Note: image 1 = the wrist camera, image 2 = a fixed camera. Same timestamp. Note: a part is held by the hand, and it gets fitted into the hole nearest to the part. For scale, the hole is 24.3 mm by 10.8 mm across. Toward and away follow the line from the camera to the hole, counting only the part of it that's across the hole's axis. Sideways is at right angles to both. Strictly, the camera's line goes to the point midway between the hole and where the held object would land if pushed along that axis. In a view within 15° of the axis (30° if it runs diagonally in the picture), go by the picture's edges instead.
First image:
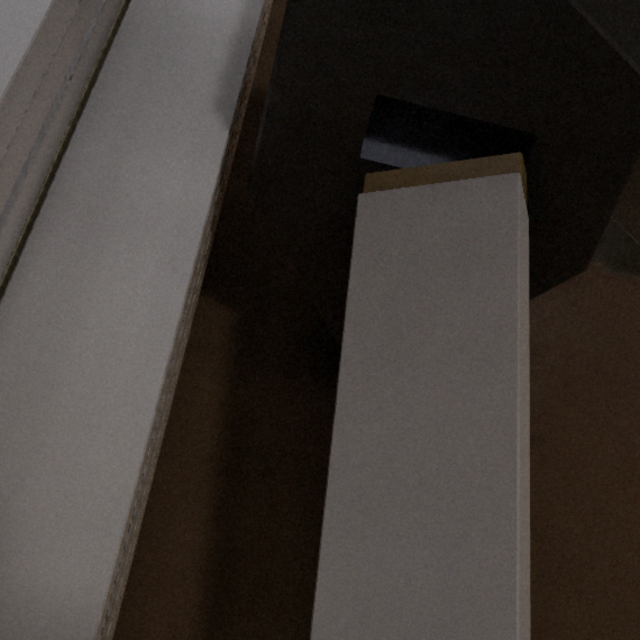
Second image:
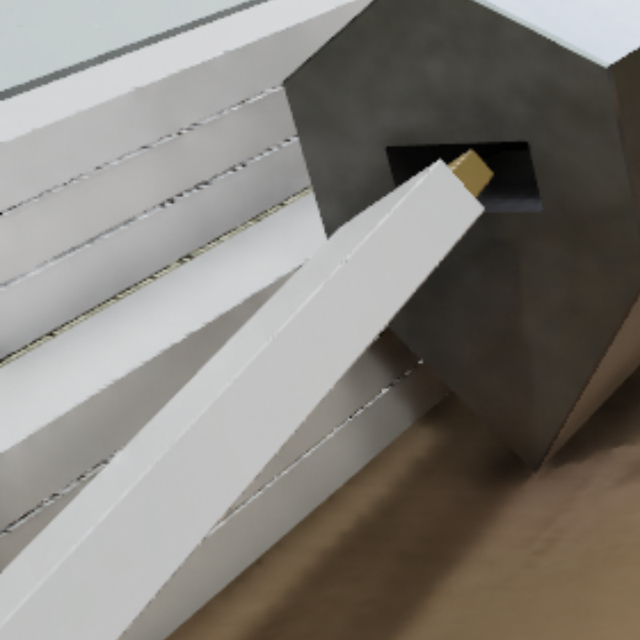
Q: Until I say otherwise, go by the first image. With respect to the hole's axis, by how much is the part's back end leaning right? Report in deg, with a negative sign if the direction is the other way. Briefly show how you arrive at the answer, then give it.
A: Leading end at (445, 174)
50 mm back along its center line: (430, 459)
If it were straight, that would be at (436, 411)
The difference has a component of 4.8 px left
At about 8.55 px/mm, that's 4.8 / 8.55 = 0.6 mm
Its back end leans asin(0.6 / 50) = 1° that way, so its leading end points right
Answer: -1
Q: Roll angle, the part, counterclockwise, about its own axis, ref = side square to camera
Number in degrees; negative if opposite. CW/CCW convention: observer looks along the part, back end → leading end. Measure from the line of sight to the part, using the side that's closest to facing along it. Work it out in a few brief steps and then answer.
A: Across its leading end, its midline runs from (368, 184) to (524, 163)
Square to the camera, that would run from (366, 171) to (525, 177)
So it's rolled about 13° counterclockwise
Answer: +13
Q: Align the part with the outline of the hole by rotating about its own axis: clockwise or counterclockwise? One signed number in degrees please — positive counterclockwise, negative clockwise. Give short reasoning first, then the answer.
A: Across its leading end, its midline runs from (368, 184) to (524, 163)
Matched to the hole, that would run from (368, 157) to (520, 191)
So it's rolled about 27° counterclockwise
Answer: -27
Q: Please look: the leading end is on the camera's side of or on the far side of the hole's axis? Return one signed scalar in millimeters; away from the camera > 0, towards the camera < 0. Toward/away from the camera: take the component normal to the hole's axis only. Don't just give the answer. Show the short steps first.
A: The first image: leading end at (445, 174), hole at (447, 146)
The second image: leading end at (432, 195), hole at (463, 178)
Let g be the gap along the axis, d the offset away from the first image's camera, and s the offset to the right in the first image
s ≈ -0.2 mm
In the first image it looks 3.9 mm out along the axis: 0.52 g + 0.86 d = 3.9
In the second image it looks -0.4 mm across the axis (down is positive): 0.98 d + 0.19 s = -0.4
Solving: g = 8.1 mm, d = -0.4 mm
Answer: -0.4
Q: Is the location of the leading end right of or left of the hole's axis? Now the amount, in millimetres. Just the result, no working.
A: left, 0.2 mm
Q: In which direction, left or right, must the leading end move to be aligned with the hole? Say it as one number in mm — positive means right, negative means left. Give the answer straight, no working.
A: +0.2
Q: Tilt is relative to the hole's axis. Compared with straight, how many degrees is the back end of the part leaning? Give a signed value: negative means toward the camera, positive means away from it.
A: +10°
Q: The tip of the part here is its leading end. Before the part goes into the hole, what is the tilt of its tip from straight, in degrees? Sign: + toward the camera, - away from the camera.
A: +10°
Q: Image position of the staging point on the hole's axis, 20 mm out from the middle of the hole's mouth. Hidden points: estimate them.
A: (444, 223)
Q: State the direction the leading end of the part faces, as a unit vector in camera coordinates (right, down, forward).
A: [0.09, -0.80, 0.59]
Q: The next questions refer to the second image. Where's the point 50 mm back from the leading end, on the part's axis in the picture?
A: (242, 402)
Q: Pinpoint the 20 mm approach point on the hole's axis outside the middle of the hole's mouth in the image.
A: (389, 226)
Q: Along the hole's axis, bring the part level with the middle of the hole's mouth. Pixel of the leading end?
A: (461, 176)
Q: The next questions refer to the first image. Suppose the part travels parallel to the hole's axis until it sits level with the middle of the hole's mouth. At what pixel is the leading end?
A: (446, 144)
